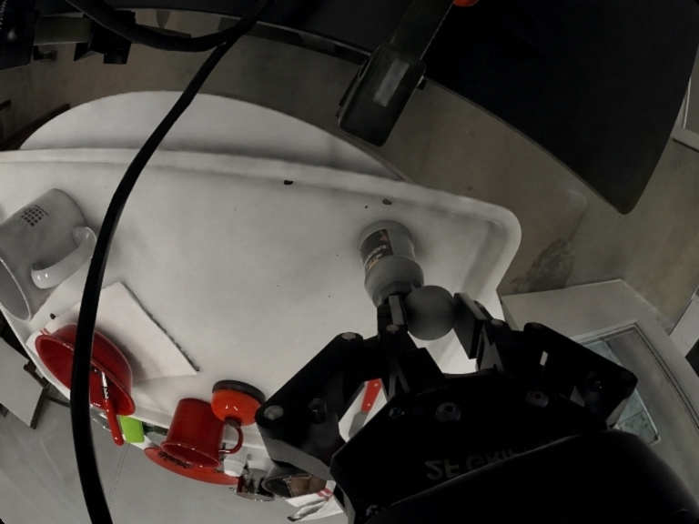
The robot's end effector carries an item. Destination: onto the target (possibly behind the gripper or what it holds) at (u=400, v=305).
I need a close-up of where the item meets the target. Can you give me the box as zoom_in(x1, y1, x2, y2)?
zoom_in(350, 230, 520, 400)
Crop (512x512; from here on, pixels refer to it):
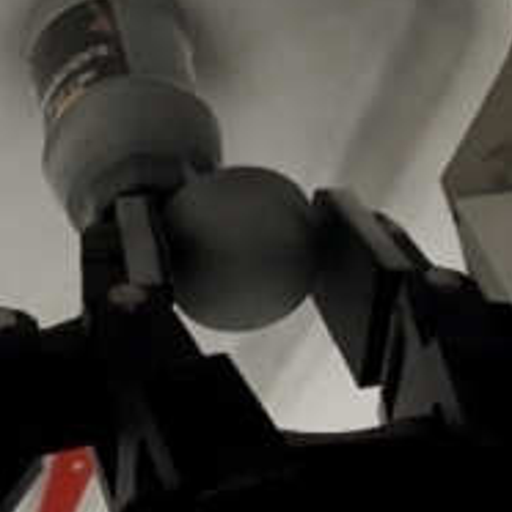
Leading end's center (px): (235, 240)
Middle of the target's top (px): (150, 228)
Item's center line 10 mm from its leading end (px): (245, 269)
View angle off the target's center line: 44.1 deg
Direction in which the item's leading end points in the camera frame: [0.05, -0.38, 0.92]
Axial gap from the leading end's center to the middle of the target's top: 8.7 mm
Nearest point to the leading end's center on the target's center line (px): (158, 259)
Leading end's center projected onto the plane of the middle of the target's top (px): (225, 209)

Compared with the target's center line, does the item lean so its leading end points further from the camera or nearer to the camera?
Further

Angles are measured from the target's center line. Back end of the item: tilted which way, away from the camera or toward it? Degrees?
Toward the camera, 13.0°

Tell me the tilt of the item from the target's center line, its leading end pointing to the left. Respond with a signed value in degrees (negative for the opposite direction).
-0.7
